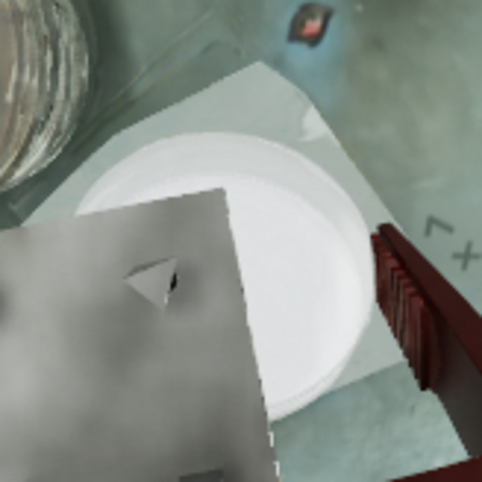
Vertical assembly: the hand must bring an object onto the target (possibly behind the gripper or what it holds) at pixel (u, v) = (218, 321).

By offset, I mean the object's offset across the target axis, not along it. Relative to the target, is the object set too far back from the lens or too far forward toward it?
Too far forward toward the lens, 13.4 mm.
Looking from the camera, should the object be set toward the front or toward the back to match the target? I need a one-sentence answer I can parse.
It should be set toward the back.
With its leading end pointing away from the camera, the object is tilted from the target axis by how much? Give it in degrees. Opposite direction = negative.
-2
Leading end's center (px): x=218, y=291
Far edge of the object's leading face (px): x=214, y=411
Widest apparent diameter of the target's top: 292 px
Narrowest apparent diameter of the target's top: 252 px
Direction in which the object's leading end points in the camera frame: [-0.05, -0.35, 0.93]
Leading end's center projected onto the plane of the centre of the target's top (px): x=219, y=279
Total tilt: 2 degrees
